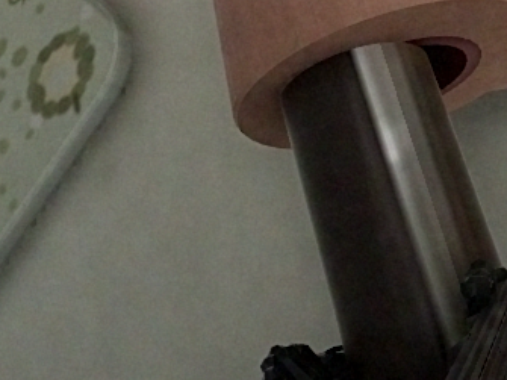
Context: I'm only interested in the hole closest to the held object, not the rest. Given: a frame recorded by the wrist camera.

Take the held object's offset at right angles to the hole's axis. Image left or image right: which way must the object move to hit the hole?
Image right
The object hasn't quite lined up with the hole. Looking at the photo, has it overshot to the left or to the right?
It has overshot to the left.
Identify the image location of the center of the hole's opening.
(393, 84)
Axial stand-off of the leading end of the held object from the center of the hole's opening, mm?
0 mm
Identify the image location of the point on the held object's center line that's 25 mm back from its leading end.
(430, 326)
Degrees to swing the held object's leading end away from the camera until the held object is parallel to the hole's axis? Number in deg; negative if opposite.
0
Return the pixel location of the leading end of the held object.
(355, 82)
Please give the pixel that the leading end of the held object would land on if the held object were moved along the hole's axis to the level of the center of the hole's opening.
(354, 80)
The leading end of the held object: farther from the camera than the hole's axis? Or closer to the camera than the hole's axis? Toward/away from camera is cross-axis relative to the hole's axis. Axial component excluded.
closer
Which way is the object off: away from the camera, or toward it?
toward
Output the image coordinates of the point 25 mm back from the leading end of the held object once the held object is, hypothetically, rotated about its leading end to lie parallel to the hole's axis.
(427, 328)
